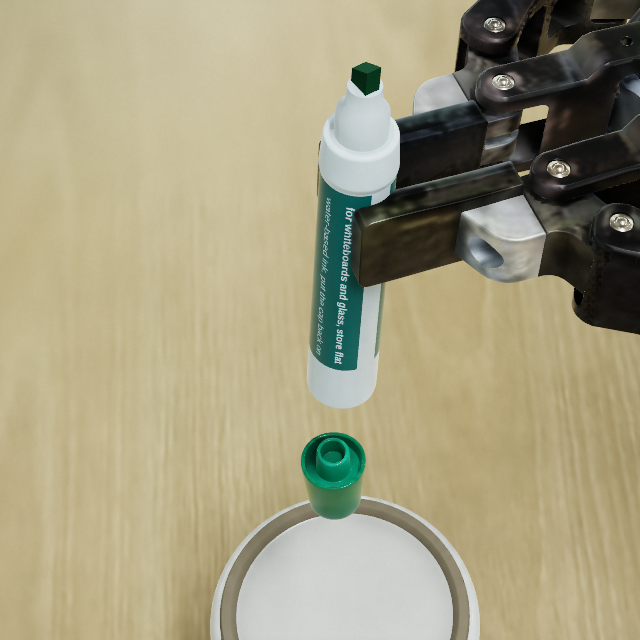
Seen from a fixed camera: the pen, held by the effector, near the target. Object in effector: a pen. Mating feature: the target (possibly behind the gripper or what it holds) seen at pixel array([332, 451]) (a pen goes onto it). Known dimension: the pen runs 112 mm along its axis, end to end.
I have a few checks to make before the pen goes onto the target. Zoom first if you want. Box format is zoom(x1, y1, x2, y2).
zoom(230, 270, 460, 500)
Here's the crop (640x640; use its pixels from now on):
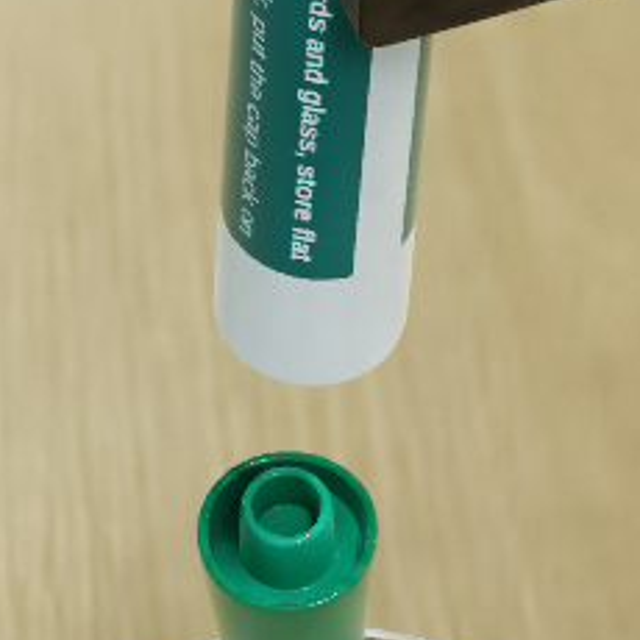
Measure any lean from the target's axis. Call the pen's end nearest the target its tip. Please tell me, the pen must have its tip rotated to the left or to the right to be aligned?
To the right.
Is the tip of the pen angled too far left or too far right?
Too far left
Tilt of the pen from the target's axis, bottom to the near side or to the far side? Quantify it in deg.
near side, 2°
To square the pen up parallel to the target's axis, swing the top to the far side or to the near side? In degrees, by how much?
near side, 2°
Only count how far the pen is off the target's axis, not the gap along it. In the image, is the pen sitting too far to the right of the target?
Yes
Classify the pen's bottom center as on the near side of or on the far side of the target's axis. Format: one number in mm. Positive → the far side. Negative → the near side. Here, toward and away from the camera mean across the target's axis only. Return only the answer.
1.1
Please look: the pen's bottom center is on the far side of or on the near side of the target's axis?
far side
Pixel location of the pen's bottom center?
(310, 307)
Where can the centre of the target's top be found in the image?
(286, 504)
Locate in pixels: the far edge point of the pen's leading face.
(306, 228)
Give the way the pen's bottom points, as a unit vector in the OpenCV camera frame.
[-0.03, 0.59, 0.81]
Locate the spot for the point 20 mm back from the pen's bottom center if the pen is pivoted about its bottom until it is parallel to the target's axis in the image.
(306, 189)
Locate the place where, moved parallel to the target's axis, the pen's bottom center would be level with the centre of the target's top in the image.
(315, 494)
